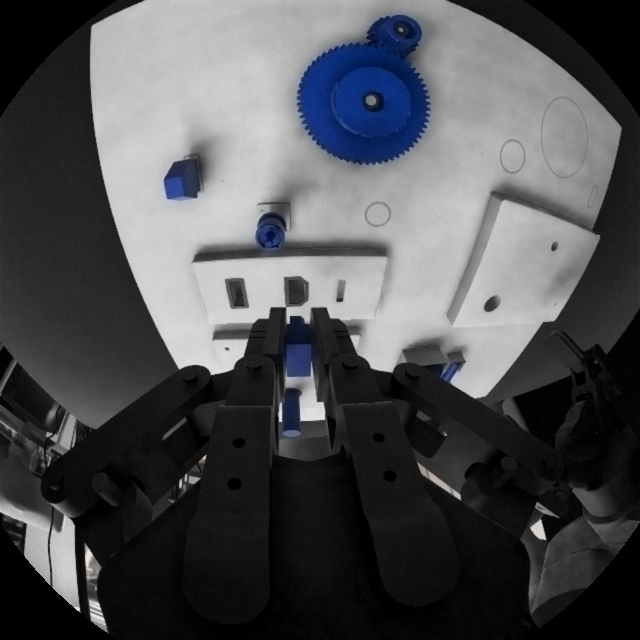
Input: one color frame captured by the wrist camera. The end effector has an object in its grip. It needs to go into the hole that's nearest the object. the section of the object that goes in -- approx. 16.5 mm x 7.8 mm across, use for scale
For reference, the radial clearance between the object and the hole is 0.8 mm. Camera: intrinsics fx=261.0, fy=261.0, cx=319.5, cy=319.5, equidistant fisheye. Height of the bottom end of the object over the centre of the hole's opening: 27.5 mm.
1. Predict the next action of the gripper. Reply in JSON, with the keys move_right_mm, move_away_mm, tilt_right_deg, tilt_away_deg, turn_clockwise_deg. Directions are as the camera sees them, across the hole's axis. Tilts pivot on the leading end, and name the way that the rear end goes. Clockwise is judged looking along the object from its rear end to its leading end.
{"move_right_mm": 0.6, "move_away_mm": -3.8, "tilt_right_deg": -1, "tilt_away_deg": 8, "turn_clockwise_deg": -2}
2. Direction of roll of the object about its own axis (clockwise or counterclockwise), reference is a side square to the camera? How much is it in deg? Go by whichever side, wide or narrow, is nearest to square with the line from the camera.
clockwise, 3°
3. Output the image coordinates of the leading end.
(296, 328)
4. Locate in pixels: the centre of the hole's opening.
(296, 292)
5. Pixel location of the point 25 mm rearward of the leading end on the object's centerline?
(298, 360)
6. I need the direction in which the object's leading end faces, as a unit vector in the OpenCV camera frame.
[-0.10, -0.57, 0.81]
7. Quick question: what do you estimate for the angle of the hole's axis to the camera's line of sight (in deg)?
37°
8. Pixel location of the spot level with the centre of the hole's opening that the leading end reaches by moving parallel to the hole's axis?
(295, 297)
